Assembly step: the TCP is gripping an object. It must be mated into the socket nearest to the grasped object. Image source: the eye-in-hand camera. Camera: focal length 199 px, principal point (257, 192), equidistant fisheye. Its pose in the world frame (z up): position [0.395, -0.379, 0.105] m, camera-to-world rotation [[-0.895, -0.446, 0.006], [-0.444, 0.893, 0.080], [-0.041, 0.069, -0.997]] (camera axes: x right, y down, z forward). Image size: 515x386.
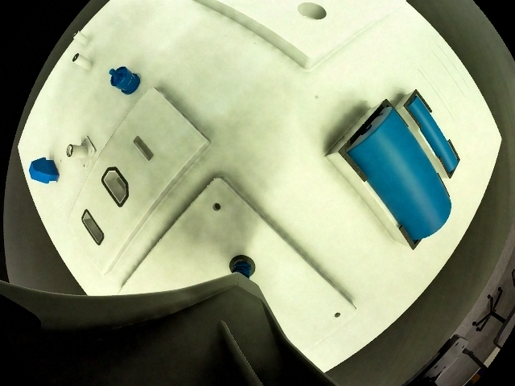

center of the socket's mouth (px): (242, 267)
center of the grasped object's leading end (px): (242, 268)
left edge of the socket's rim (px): (233, 264)
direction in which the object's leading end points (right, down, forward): [0.04, -0.13, 0.99]
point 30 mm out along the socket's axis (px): (232, 301)
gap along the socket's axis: 1 mm

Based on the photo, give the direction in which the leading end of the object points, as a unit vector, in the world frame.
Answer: [0.03, -0.06, -1.00]

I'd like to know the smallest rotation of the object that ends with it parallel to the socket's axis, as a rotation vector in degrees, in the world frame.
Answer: [3, 2, 0]

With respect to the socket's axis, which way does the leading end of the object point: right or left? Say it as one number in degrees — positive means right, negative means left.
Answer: -1

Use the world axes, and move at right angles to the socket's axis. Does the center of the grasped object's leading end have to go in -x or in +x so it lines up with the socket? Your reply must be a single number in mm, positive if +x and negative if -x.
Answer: 0

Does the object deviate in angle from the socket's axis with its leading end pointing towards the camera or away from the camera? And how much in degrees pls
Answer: Can't tell exactly from this view: somewhere between 23° towards and 6° away. I'd look again from closer, or from another side.
